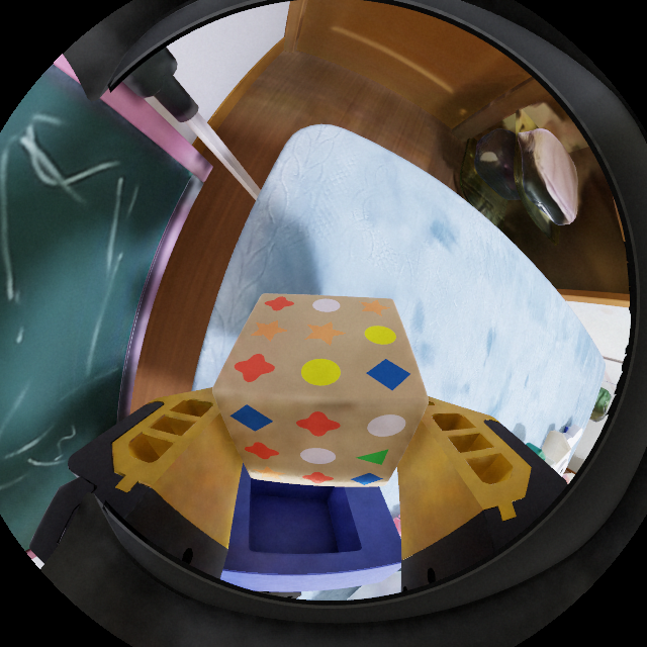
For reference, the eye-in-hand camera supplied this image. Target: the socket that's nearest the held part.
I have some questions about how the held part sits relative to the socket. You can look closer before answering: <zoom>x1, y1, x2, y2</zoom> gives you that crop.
<zoom>110, 270, 430, 590</zoom>
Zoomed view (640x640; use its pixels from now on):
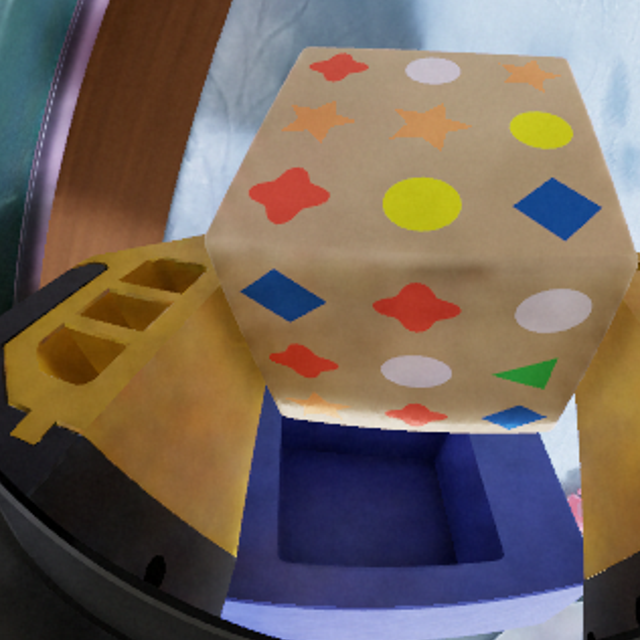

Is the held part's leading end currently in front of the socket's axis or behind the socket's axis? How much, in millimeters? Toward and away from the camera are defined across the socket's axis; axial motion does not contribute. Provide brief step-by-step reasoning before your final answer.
Leading end at (423, 323), socket at (384, 477)
Gap along the axis ≈ 56.8 mm
Pushed straight in, it lands at (371, 455)
Its miss has a component of 14.8 px away from the viewer
Scale that way ≈ 2.62 px/mm
Offset = 14.8 / 2.62 = 5.6 mm
Final answer: 5.6 mm behind

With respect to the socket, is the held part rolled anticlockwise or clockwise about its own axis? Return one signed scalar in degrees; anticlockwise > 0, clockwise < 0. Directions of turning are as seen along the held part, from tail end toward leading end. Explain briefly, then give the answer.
Across its leading end, its midline runs from (305, 313) to (542, 326)
Matched to the socket, that would run from (303, 330) to (539, 309)
So it's rolled about 10° clockwise
Final answer: -10

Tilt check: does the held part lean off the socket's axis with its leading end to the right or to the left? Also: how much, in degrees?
10° right

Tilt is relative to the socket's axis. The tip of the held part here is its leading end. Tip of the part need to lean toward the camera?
Yes

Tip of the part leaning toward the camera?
No

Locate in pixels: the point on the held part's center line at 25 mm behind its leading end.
(425, 254)

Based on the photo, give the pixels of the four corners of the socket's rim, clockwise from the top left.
(283, 391), (461, 406), (506, 559), (277, 561)

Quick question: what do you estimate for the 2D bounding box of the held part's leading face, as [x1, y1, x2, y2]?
[280, 230, 554, 434]

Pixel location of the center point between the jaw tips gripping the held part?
(424, 256)

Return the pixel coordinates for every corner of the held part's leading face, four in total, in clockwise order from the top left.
(326, 230), (532, 240), (554, 434), (280, 418)

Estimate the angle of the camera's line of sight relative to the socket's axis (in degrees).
34

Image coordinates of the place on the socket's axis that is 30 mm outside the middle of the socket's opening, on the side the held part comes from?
(411, 418)

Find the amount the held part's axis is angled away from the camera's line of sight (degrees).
33

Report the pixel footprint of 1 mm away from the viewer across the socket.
2.7

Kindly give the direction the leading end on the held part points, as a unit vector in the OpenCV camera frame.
[-0.02, 0.84, 0.54]

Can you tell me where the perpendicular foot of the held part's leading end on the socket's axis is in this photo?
(443, 347)
